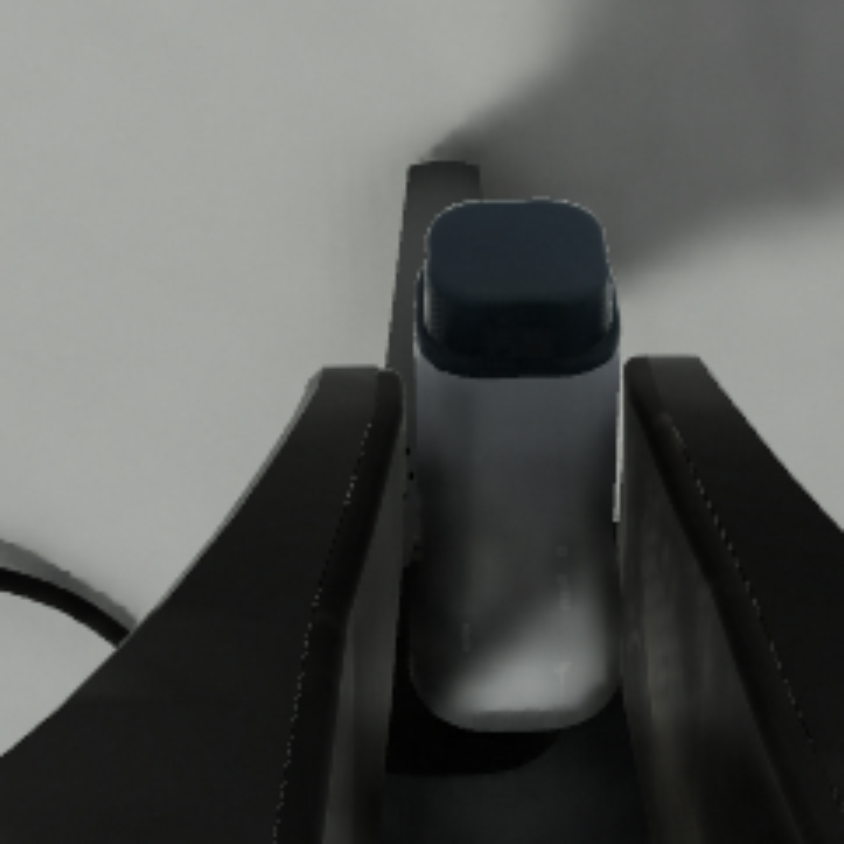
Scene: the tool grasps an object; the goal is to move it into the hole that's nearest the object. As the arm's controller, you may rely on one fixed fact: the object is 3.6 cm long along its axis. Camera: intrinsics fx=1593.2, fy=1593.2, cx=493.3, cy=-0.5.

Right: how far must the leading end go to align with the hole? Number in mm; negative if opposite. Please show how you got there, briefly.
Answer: Leading end at (514, 642), hole at (447, 662)
Gap along the axis ≈ 2.3 mm
Pushed straight in, it lands at (513, 663)
Its miss has a component of 66.6 px right
Scale that way ≈ 13.29 px/mm
Offset = 66.6 / 13.29 = 5.0 mm
So: -5.0
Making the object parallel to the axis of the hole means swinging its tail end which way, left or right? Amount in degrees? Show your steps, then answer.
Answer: Leading end at (514, 642)
30 mm back along its center line: (516, 319)
If it were straight, that would be at (525, 330)
The difference has a component of 8.6 px left
At about 15.2 px/mm, that's 8.6 / 15.2 = 0.6 mm
Its tail end leans asin(0.6 / 30) = 1° that way, so its leading end points right
So: right, 1 degree
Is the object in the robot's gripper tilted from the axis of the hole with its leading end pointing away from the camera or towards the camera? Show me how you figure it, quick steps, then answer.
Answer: If it were straight, the object would be seen about 39° from end-on
It's seen about 41° from end-on
Its tail end leans 41 - 39 = 2° away from the camera, so its leading end points towards the camera
So: towards
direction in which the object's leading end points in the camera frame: [0.00, 0.89, 0.45]
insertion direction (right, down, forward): [-0.02, 0.88, 0.48]
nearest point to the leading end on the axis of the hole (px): (447, 642)
